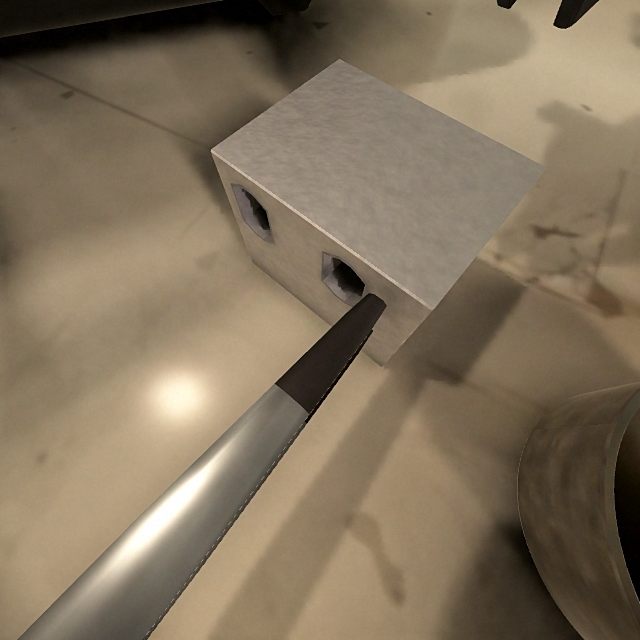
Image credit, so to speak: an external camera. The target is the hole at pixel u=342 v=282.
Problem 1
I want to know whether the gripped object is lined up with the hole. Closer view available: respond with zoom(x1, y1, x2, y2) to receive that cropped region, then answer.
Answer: zoom(190, 120, 540, 470)
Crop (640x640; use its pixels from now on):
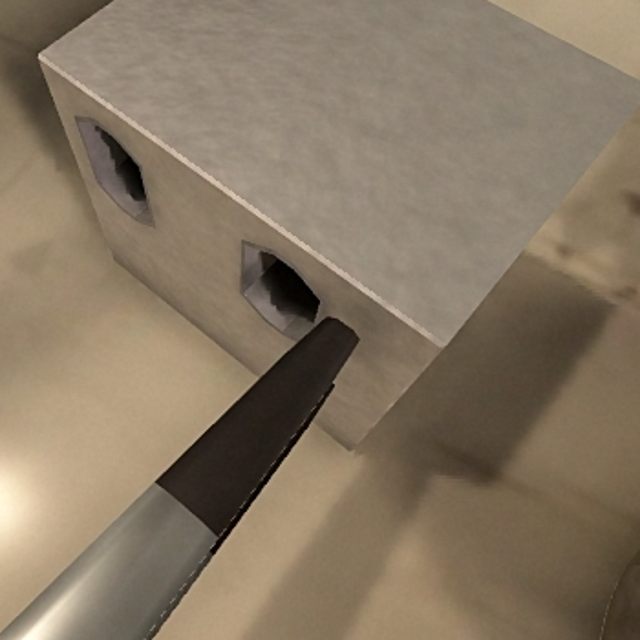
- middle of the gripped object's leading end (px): (330, 354)
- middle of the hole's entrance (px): (278, 297)
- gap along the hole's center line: 4.0 mm
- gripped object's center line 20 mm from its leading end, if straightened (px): (235, 462)
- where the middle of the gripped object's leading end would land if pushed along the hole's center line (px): (348, 335)
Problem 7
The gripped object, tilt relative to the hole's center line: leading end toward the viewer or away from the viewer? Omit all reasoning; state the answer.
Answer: away
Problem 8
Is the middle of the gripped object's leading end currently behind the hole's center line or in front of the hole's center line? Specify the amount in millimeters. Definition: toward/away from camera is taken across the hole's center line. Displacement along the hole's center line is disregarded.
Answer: in front, 6.4 mm
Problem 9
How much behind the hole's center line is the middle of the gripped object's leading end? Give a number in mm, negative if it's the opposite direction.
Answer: -6.4
